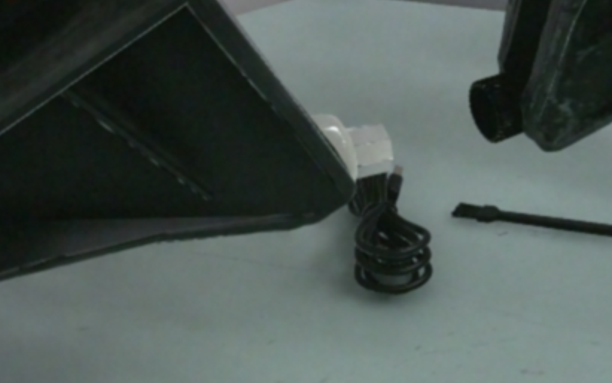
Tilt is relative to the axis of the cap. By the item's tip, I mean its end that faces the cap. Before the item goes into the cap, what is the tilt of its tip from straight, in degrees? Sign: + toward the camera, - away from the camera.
-8°
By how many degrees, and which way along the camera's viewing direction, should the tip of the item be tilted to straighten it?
8° toward the camera
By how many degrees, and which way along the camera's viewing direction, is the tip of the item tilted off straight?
8° away from the camera
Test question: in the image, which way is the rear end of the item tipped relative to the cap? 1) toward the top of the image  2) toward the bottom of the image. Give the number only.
1
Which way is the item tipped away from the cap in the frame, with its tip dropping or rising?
dropping
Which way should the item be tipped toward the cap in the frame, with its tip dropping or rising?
rising
